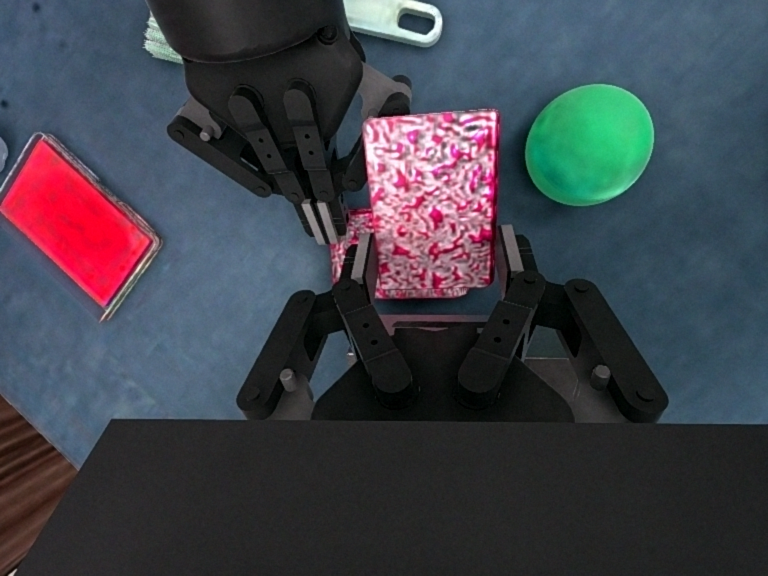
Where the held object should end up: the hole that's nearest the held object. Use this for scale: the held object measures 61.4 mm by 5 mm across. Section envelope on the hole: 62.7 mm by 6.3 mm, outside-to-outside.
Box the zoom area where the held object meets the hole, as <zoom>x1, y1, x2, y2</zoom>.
<zoom>290, 90, 660, 460</zoom>
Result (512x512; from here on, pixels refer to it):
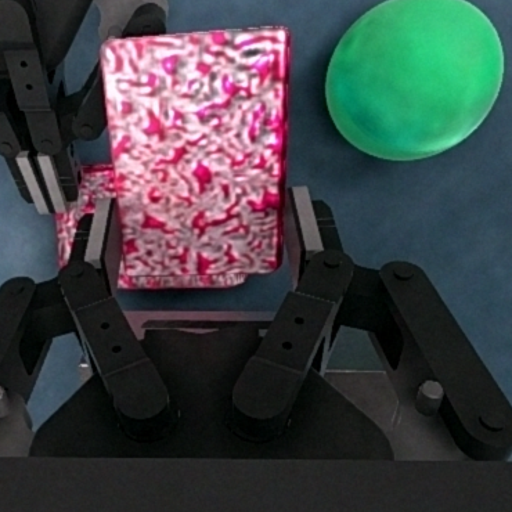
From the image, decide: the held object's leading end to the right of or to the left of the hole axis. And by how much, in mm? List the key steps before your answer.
Leading end at [203, 274], hole at [215, 324]
Gap along the axis ≈ 25.2 mm
Pushed straight in, it lands at [205, 327]
Its miss has a component of 10.5 px left
Scale that way ≈ 2.42 px/mm
Offset = 10.5 / 2.42 = 4.3 mm
So: 4.3 mm left
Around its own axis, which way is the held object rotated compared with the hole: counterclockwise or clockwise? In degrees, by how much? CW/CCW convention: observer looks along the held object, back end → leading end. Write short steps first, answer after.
Across its leading end, its midline runs from [130, 276] to [279, 272]
Matched to the hole, that would run from [130, 275] to [279, 273]
So it's rolled about 2° counterclockwise
So: 2° counterclockwise
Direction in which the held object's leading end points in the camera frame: [0.10, 0.86, 0.50]
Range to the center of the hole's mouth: 24.0 cm
